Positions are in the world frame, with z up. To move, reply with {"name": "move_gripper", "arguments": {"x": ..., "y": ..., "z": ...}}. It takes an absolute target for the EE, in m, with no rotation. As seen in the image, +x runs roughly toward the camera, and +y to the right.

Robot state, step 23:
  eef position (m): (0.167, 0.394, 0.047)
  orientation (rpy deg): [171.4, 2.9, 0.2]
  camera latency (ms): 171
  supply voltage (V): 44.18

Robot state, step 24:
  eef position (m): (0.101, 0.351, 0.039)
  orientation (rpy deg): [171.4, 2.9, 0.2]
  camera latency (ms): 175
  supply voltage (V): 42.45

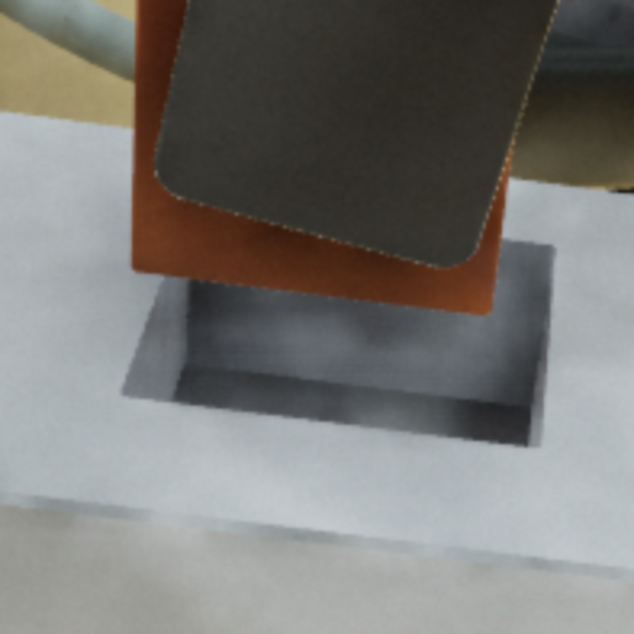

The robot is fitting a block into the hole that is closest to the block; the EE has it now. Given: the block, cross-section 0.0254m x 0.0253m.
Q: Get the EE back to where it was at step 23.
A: {"name": "move_gripper", "arguments": {"x": 0.167, "y": 0.394, "z": 0.047}}
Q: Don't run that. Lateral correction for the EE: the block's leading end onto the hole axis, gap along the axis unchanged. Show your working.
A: Now at (0.101, 0.351, 0.039)
Move by (0.008, 0.003, 0.000)
x: 0.101 + 0.008 = 0.109
y: 0.351 + 0.003 = 0.354
z: 0.039 + 0.000 = 0.039
Answer: {"name": "move_gripper", "arguments": {"x": 0.109, "y": 0.354, "z": 0.039}}
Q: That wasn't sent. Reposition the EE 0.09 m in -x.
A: {"name": "move_gripper", "arguments": {"x": 0.011, "y": 0.351, "z": 0.039}}
